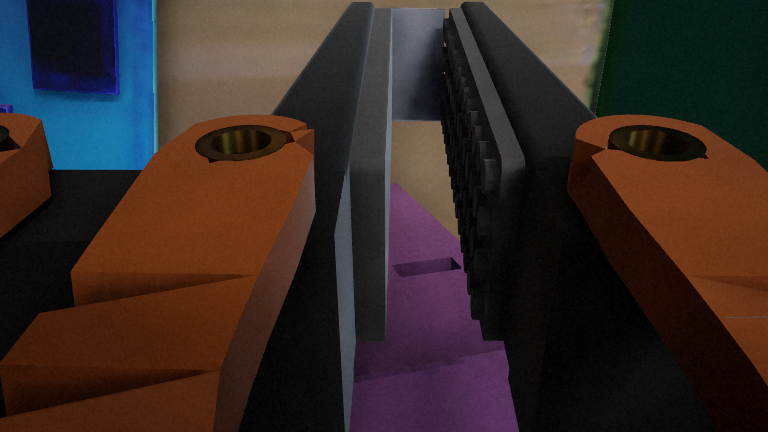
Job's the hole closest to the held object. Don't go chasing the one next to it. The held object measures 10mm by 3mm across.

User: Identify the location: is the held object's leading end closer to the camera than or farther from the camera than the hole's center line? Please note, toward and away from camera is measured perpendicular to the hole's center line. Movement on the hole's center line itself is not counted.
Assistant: closer

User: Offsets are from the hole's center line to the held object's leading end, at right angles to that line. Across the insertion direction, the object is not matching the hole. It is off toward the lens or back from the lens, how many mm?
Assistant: Toward the lens, 1.5 mm.

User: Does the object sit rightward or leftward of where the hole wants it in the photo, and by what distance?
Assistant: Leftward, 2.3 mm

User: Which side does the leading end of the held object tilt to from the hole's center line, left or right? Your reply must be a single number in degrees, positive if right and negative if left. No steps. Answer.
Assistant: -1

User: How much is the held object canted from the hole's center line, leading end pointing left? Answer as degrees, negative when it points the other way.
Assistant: 1

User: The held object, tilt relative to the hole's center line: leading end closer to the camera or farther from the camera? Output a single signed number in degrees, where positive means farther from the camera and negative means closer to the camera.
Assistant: -10

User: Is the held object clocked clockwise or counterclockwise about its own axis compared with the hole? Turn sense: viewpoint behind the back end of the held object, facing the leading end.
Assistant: clockwise

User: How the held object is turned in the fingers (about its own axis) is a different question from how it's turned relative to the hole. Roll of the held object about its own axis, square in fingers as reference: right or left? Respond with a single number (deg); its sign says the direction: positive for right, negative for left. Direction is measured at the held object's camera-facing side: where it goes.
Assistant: 7

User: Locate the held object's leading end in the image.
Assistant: (415, 121)

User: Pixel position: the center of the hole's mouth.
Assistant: (426, 266)

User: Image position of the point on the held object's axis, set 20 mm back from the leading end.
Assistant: (416, 9)

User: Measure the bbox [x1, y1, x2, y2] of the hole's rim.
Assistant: [391, 256, 462, 277]

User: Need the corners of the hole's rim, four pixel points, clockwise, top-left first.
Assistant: (391, 265), (451, 256), (462, 268), (400, 277)

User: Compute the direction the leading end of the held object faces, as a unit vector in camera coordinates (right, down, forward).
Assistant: [0.00, 0.99, 0.16]

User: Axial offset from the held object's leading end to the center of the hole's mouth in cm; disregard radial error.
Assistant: 3.03 cm

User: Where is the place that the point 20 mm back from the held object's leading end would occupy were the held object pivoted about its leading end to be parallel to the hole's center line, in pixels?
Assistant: (414, 7)

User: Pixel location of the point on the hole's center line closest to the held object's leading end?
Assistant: (427, 119)

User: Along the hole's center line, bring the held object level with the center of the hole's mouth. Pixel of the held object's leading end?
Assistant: (415, 269)

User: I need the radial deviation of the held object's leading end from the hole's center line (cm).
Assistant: 0.28 cm
